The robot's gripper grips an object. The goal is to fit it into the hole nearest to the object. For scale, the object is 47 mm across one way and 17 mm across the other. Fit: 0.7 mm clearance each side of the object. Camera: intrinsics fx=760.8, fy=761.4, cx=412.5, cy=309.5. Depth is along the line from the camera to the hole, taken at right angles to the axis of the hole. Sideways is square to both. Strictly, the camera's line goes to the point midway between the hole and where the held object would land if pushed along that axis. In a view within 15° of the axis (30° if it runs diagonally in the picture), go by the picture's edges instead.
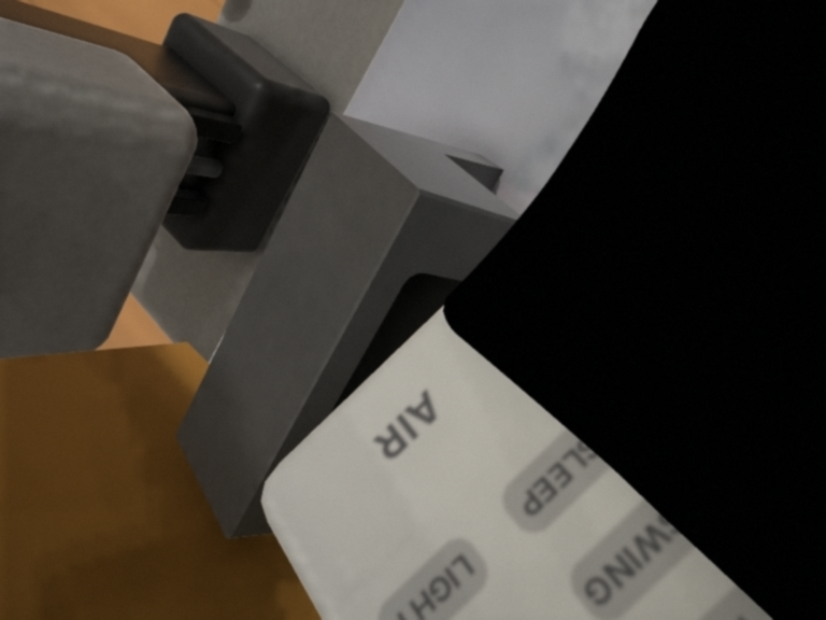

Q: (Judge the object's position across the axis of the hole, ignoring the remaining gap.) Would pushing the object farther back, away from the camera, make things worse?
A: No
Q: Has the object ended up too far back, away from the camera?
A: No
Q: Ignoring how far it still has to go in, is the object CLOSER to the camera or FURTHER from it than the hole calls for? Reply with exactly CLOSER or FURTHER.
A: CLOSER
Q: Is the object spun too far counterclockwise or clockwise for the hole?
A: Clockwise
